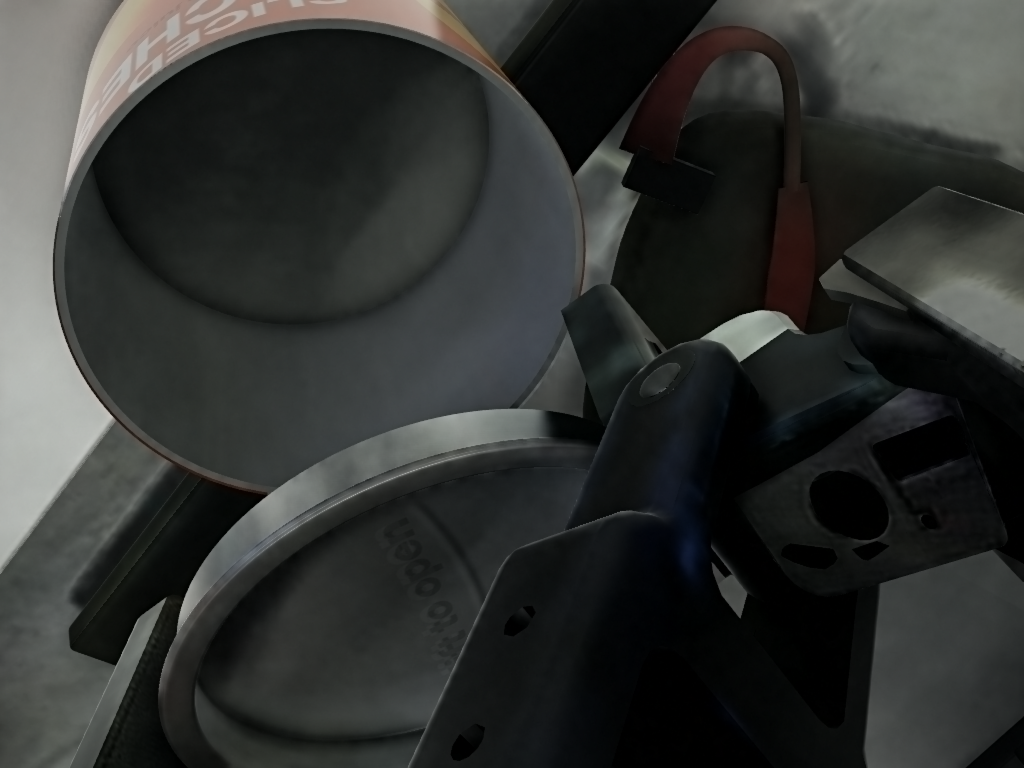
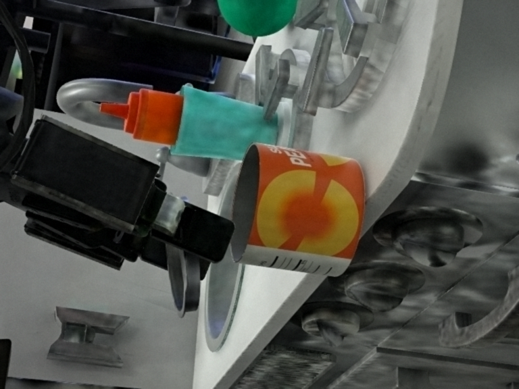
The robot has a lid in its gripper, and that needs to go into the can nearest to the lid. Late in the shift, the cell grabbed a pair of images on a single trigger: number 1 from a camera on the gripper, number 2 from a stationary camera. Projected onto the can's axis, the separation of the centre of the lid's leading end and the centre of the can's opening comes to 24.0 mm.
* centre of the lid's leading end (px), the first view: (435,593)
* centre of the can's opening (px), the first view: (334,283)
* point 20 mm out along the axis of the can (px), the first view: (355,365)
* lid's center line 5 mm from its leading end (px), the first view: (447,626)
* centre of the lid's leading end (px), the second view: (189,253)
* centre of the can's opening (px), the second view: (245,202)
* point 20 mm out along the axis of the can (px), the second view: (207,196)
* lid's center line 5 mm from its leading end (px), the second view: (180,254)
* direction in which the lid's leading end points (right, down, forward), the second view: [0.97, -0.08, 0.23]
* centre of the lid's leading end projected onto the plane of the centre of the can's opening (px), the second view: (234,259)
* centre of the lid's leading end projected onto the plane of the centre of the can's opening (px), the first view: (402,477)

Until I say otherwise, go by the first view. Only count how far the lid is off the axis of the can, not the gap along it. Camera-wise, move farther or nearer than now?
Nearer

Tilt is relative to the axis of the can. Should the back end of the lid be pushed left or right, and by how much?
Left, 4°

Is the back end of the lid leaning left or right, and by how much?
Right, 4°

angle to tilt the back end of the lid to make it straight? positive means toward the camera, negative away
+13°
